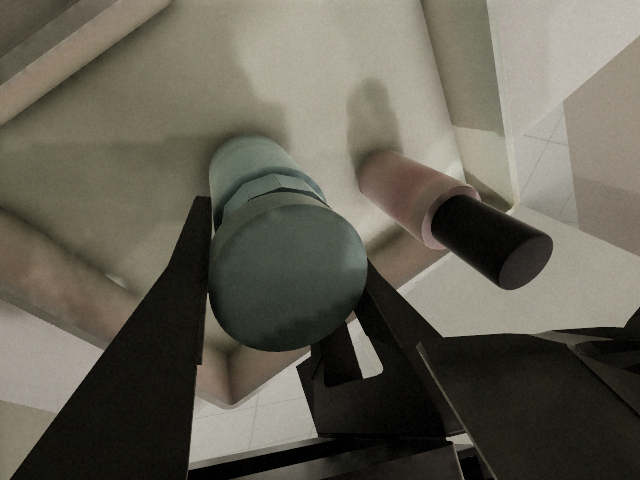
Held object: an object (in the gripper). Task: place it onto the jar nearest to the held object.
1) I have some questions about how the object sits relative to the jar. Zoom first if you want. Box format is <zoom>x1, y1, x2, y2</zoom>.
<zoom>140, 100, 390, 350</zoom>
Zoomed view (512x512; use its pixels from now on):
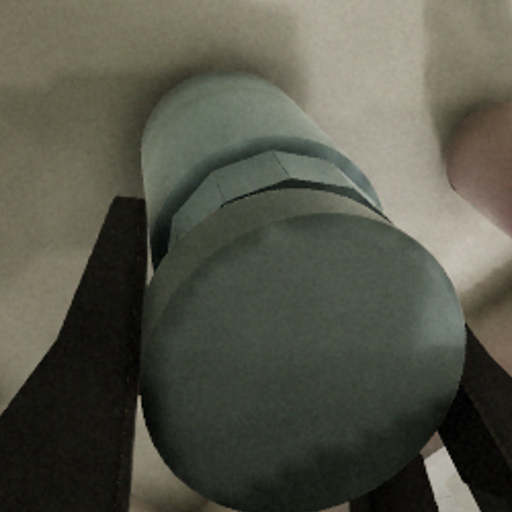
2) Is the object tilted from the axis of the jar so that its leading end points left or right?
Left
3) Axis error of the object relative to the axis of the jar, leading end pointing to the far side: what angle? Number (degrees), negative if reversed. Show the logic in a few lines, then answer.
If it were straight, the object would be seen about 36° from end-on
It's seen about 29° from end-on
Its back end leans 36 - 29 = 7° to the near side, so its leading end points to the far side
Answer: 7
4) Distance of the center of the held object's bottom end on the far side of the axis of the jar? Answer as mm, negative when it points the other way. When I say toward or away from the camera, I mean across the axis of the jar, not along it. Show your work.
Leading end at [289, 328], jar at [295, 292]
Gap along the axis ≈ 4.8 mm
Pushed straight on, it lands at [282, 311]
Its miss has a component of 11.7 px to the far side
Scale that way ≈ 5.51 px/mm
Offset = 11.7 / 5.51 = 2.1 mm
Answer: 2.1
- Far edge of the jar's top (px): [331, 375]
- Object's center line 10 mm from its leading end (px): [308, 359]
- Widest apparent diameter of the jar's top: 240 px
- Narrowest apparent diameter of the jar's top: 201 px
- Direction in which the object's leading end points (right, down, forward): [-0.36, -0.35, 0.86]
